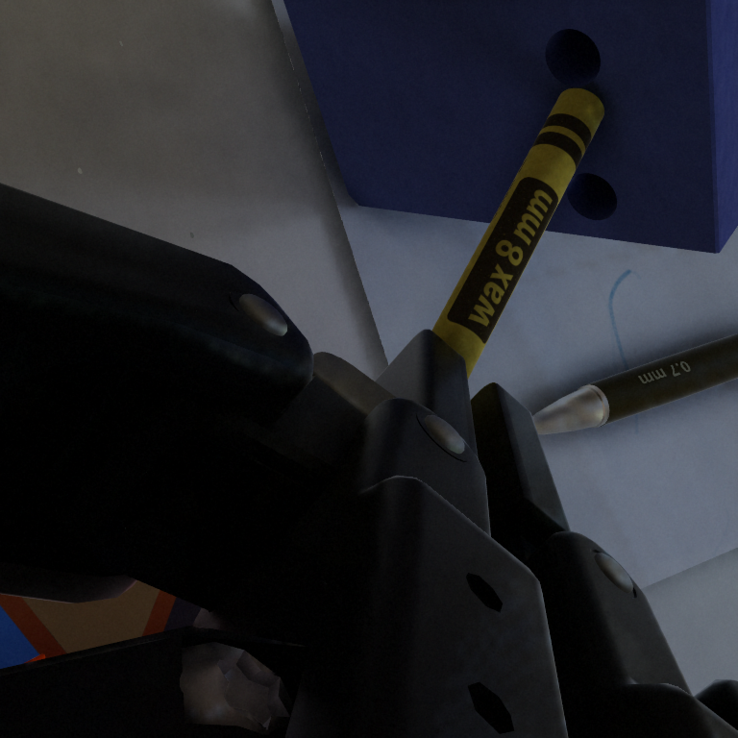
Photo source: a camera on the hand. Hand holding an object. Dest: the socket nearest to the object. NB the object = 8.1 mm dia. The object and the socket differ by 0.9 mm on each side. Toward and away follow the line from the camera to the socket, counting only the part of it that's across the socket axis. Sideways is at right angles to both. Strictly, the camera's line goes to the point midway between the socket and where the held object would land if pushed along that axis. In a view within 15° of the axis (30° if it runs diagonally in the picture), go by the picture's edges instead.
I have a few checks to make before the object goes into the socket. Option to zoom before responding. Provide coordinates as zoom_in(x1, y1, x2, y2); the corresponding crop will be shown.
zoom_in(438, 0, 738, 300)
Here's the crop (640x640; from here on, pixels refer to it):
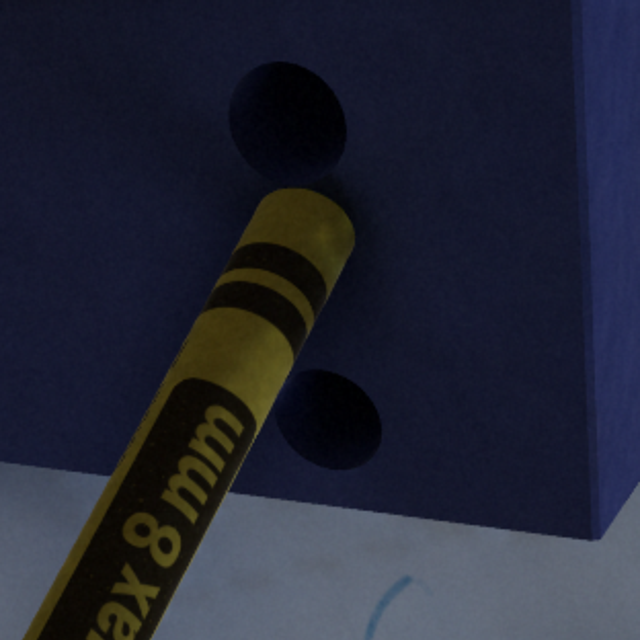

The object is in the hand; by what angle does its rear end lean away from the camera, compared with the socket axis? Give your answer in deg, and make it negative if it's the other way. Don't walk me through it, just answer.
+9.9

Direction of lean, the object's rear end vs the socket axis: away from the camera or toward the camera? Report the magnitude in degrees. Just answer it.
9.9° away

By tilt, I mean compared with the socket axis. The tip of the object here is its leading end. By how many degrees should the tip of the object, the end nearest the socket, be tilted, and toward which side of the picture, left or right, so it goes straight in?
13.4° to the right

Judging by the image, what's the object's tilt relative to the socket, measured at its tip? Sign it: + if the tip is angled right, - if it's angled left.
-13.4°

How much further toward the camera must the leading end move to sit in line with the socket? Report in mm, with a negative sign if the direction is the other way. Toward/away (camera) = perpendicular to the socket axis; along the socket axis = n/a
+3.6

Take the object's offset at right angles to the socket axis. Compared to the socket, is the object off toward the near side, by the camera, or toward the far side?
Toward the far side, 3.6 mm.
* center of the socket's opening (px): (286, 125)
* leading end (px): (307, 224)
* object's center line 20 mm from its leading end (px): (204, 417)
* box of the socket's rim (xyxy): [228, 61, 346, 185]
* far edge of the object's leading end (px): (279, 247)
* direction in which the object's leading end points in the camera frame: [0.46, -0.82, 0.33]
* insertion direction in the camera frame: [0.59, -0.63, 0.51]
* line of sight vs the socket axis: 36.8°
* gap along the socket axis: 1.6 mm
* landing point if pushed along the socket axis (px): (316, 214)
